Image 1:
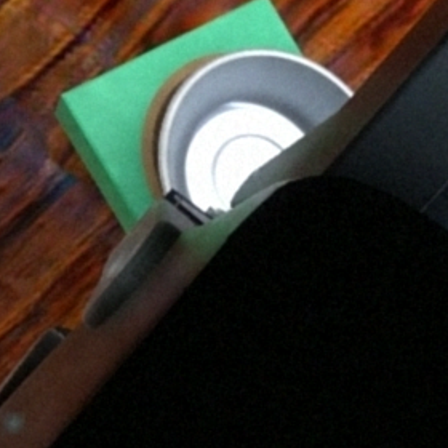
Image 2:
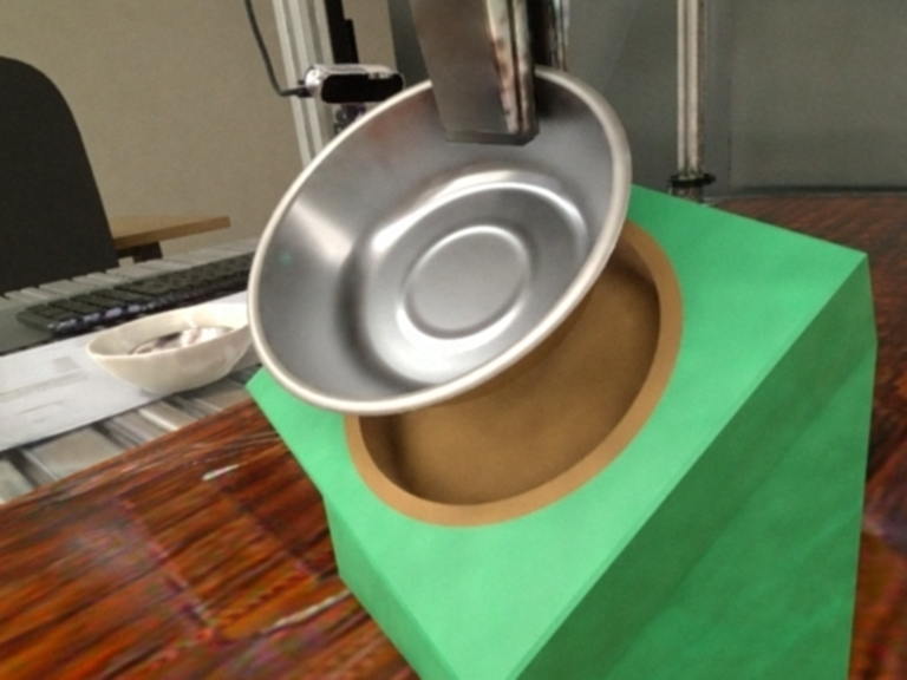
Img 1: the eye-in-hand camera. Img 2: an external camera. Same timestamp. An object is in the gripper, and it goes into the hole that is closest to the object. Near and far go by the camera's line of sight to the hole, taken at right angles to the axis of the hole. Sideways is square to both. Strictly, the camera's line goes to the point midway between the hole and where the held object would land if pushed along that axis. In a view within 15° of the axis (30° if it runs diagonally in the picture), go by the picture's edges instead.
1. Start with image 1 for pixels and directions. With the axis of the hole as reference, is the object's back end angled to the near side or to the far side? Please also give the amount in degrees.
near side, 1.3°
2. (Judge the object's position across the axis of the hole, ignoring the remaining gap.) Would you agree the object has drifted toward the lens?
Yes
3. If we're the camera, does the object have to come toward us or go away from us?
away from us
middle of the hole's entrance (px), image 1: (242, 151)
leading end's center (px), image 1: (254, 178)
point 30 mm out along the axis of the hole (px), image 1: (286, 135)
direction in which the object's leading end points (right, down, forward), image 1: [-0.29, 0.32, 0.90]
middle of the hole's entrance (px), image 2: (492, 345)
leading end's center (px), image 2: (465, 282)
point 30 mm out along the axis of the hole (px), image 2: (412, 252)
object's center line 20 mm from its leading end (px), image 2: (419, 222)
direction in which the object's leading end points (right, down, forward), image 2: [0.43, 0.48, 0.77]
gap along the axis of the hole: 9.1 mm
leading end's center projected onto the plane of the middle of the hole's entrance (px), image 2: (486, 307)
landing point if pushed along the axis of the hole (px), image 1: (242, 181)
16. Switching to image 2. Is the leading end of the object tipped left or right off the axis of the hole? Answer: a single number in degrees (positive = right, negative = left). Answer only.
-0.9
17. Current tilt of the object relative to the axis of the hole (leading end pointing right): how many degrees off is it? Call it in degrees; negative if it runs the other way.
-0.9
